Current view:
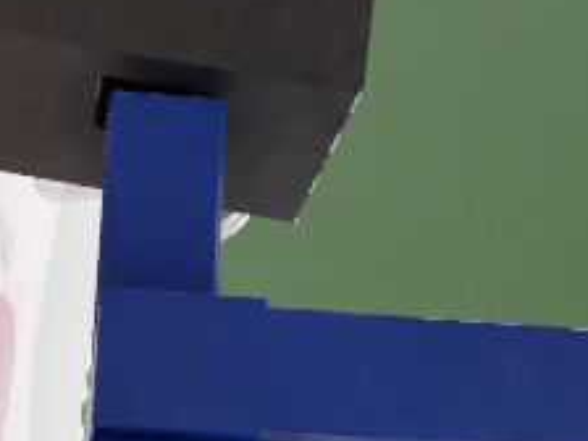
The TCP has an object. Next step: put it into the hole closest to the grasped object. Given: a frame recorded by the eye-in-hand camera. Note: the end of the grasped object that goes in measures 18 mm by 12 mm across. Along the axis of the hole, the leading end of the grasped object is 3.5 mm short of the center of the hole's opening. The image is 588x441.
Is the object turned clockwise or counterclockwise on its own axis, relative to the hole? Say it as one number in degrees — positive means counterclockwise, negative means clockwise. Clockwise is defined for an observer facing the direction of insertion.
2
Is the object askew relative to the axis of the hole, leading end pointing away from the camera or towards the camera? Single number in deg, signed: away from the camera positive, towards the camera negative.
1
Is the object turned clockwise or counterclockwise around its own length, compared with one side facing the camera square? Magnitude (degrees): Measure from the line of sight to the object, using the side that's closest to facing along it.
clockwise, 4°
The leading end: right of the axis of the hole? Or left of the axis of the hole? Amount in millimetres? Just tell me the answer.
right, 1.8 mm
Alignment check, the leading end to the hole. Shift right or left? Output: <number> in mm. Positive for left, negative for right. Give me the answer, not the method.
1.8
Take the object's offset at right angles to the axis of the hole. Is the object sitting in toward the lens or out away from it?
in
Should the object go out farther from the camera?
Yes
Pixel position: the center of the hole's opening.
[153, 112]
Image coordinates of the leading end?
[164, 116]
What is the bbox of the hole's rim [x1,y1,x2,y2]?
[93, 74, 219, 147]
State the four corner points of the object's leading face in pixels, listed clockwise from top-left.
[110, 86], [227, 94], [214, 143], [105, 136]
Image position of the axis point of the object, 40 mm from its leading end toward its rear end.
[152, 348]
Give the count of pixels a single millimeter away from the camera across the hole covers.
4.0
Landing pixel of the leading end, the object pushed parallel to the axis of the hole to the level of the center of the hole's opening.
[167, 97]
